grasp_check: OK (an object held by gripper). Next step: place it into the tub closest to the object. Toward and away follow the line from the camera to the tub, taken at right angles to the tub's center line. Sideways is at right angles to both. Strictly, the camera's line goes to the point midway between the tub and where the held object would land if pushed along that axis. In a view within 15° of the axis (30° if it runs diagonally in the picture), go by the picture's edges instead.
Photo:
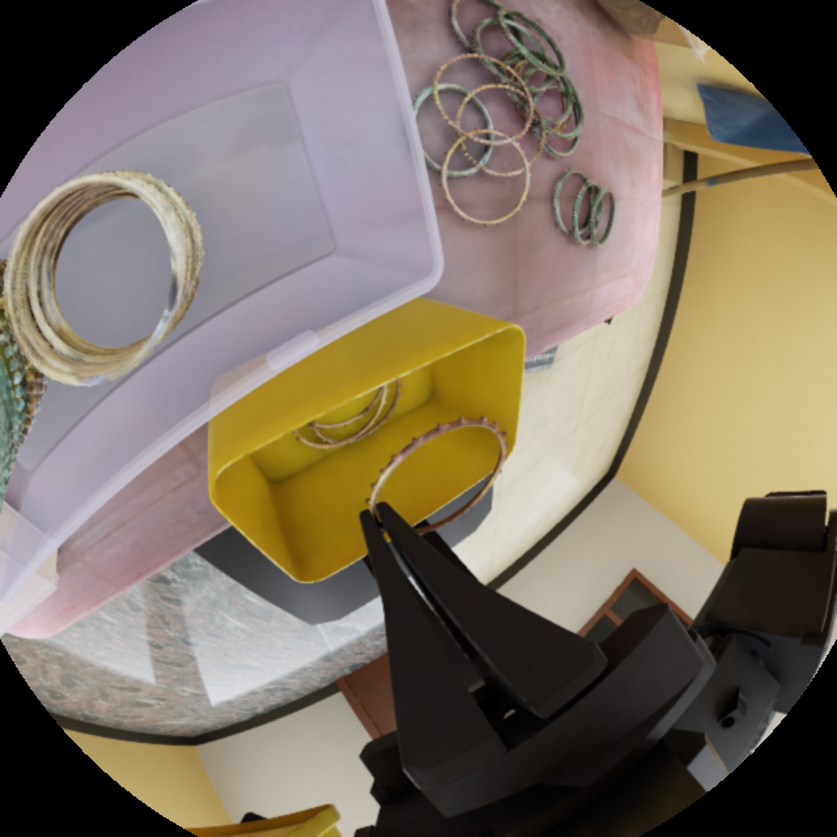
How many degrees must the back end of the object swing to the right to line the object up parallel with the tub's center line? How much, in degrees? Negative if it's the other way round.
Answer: 6
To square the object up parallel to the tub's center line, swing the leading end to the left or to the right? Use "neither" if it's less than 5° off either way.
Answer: left
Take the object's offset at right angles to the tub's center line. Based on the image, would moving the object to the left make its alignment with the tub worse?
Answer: No
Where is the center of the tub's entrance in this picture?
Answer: [405, 468]
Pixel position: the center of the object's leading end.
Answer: [440, 481]
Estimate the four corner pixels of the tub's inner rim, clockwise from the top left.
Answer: [198, 480], [525, 319], [512, 456], [305, 586]
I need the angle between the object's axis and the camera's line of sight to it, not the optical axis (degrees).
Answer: 58°
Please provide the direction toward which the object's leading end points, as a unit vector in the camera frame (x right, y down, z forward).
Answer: [-0.46, -0.56, 0.69]
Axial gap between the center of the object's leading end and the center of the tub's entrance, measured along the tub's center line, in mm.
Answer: 15.0 mm
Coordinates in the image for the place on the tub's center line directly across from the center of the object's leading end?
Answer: [428, 493]
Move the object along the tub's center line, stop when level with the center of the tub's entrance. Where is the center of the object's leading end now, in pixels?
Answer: [417, 457]
